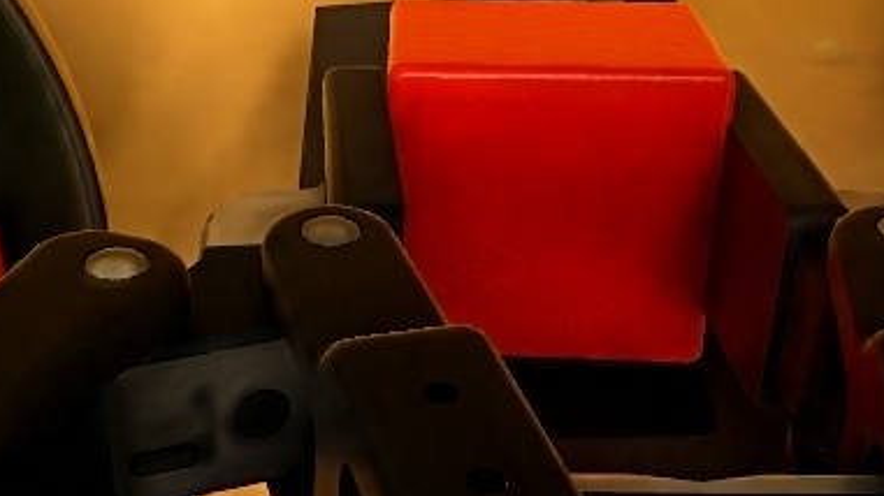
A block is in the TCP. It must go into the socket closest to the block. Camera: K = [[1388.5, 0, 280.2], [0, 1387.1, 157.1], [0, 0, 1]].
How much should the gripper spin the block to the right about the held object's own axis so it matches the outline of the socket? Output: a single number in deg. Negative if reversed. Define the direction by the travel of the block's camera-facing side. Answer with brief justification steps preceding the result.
Across its leading end, its midline runs from (383, 301) to (682, 311)
Matched to the socket, that would run from (383, 301) to (682, 311)
So it's rolled about 0°
Final answer: 0
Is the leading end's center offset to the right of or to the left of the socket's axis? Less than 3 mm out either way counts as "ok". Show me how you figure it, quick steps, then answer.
Leading end at (531, 306), socket at (527, 343)
Gap along the axis ≈ 6.8 mm
Pushed straight in, it lands at (532, 344)
Its miss has a component of 4.5 px to the right
Scale that way ≈ 8.1 px/mm
Offset = 4.5 / 8.1 = 0.6 mm
Final answer: ok
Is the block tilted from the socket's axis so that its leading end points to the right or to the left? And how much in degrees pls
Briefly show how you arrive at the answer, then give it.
Leading end at (531, 306)
30 mm back along its center line: (548, 75)
If it were straight, that would be at (527, 111)
The difference has a component of 22.2 px to the right
At about 9.14 px/mm, that's 22.2 / 9.14 = 2.4 mm
Its rear end leans asin(2.4 / 30) = 5° that way, so its leading end points to the left
Final answer: 5° left
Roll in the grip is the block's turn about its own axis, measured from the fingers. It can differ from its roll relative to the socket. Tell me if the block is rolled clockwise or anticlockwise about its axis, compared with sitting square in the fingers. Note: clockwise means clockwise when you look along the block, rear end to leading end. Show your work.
Across its leading end, its midline runs from (383, 301) to (682, 311)
Square in the fingers, that would run from (383, 306) to (679, 306)
So it's rolled about 4° clockwise
Final answer: clockwise
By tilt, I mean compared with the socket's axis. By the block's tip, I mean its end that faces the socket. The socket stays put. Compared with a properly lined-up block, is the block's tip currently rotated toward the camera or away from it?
The tip is rotated 16° toward the camera.
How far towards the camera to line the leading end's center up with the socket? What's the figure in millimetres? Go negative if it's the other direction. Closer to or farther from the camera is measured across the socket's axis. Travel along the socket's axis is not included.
-0.2
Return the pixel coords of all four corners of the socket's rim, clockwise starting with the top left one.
(365, 266), (679, 253), (719, 434), (359, 444)
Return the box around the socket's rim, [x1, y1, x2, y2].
[359, 253, 719, 444]
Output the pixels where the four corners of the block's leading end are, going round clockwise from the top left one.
(385, 254), (664, 262), (701, 367), (381, 355)
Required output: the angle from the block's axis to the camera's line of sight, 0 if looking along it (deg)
61
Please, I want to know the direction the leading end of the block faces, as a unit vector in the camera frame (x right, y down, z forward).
[0.01, 0.92, 0.40]
